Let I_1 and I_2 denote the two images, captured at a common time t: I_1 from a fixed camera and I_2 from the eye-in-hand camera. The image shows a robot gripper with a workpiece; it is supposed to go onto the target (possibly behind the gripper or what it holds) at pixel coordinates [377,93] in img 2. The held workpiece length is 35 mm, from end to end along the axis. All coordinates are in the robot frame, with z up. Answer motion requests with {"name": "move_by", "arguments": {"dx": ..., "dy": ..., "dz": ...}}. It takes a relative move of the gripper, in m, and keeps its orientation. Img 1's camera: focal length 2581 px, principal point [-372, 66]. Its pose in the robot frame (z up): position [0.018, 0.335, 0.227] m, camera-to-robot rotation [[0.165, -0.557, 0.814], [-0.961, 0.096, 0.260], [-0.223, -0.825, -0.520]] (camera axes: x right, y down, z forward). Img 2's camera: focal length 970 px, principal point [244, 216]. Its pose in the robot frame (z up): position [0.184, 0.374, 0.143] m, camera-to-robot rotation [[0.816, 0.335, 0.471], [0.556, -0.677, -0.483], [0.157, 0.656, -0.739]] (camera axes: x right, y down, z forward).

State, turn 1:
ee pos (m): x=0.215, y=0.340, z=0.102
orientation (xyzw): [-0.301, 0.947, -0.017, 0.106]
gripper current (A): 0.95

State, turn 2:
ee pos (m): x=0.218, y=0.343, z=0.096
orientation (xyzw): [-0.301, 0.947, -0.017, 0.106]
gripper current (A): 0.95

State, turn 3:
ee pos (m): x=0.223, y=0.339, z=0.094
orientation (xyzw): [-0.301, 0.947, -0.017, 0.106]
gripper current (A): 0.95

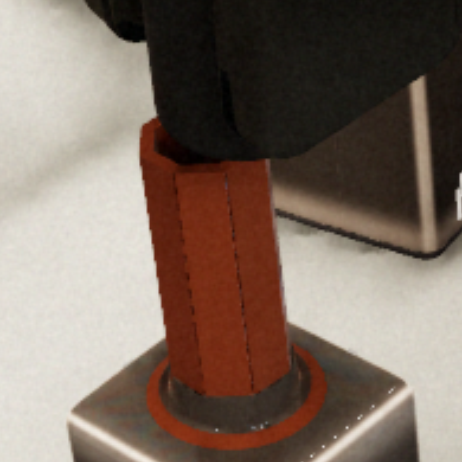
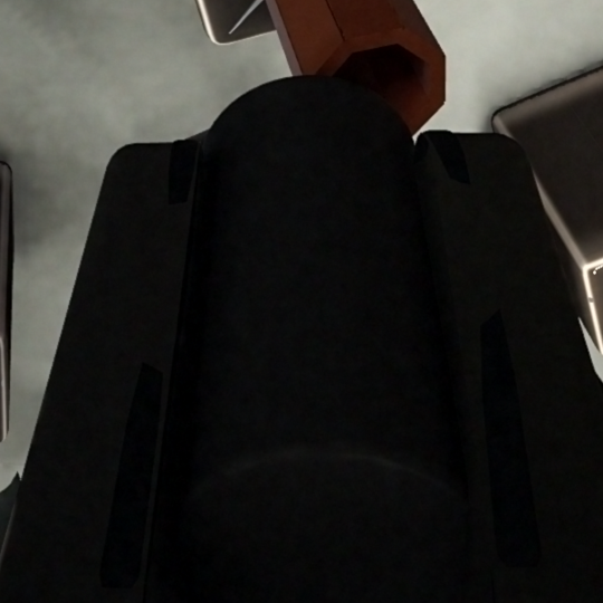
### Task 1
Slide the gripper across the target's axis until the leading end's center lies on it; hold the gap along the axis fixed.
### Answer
{"name": "move_by", "arguments": {"dx": 0.006, "dy": 0.005, "dz": 0.000}}
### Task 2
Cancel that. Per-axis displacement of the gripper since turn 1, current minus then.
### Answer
x=0.008, y=-0.001, z=-0.008
